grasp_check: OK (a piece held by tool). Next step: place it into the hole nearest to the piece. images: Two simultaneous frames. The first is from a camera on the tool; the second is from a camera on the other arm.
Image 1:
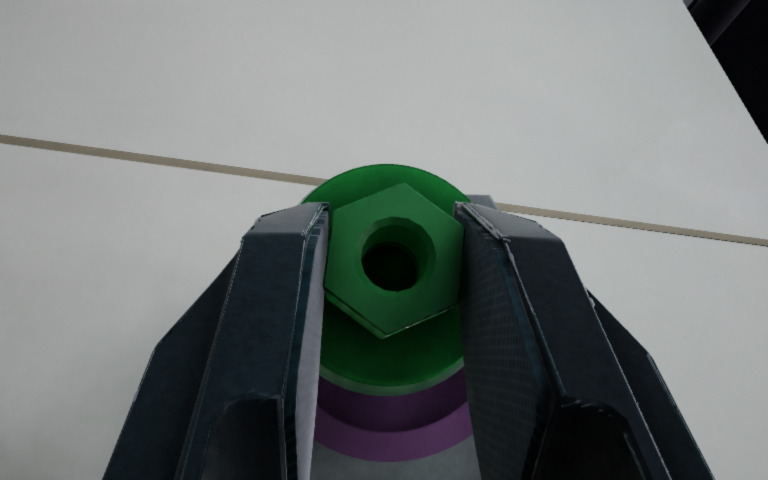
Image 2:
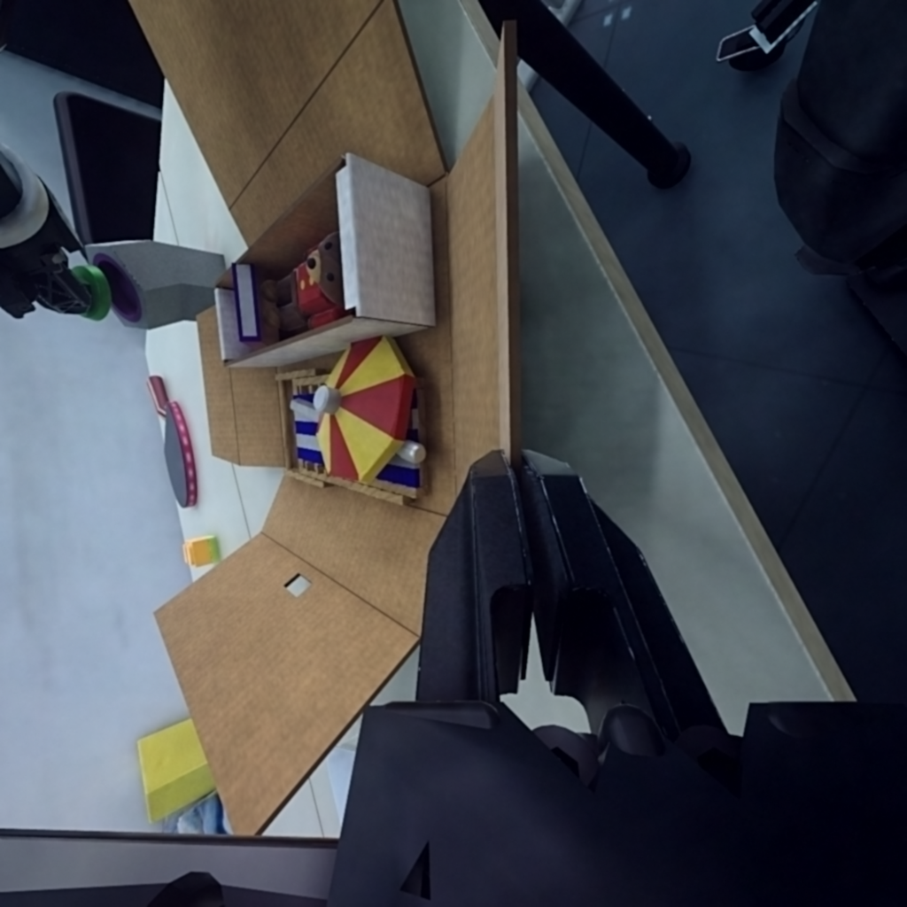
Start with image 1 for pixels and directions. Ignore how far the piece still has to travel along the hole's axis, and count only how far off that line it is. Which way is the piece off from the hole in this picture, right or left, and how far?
Right, 2 mm
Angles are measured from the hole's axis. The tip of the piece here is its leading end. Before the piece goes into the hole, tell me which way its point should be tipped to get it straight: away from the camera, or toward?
Toward
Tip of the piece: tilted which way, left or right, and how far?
5° to the left
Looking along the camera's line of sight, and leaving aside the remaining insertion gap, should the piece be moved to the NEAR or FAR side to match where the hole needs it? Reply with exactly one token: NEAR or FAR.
NEAR
